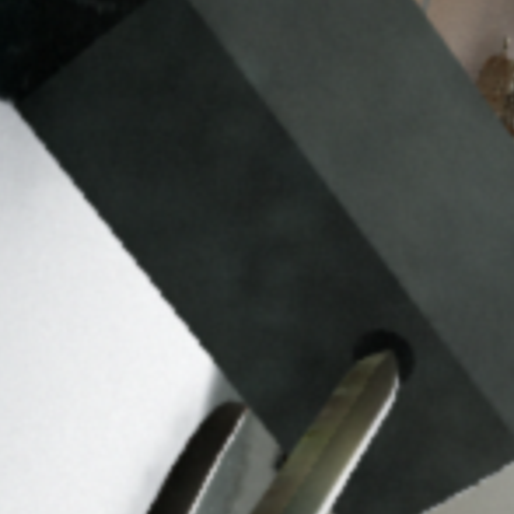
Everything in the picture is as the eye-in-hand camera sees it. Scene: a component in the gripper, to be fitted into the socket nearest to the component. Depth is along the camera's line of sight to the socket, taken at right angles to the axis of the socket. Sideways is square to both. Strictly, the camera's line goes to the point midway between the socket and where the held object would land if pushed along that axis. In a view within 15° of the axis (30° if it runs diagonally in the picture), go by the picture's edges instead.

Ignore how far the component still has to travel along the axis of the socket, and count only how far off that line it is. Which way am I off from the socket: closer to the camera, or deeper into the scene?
Closer to the camera.

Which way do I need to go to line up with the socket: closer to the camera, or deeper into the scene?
Deeper into the scene.
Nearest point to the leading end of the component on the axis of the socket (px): (379, 366)

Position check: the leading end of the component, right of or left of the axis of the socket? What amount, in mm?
Right, 0.4 mm

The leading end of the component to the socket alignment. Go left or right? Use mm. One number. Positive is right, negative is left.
-0.4
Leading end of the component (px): (390, 354)
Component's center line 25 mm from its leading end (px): (325, 459)
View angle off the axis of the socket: 27°

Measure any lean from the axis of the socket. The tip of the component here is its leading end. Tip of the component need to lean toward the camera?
Yes

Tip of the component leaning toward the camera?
No
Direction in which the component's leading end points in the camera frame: [0.21, -0.37, 0.90]
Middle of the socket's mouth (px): (383, 359)
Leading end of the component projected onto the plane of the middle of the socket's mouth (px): (394, 347)
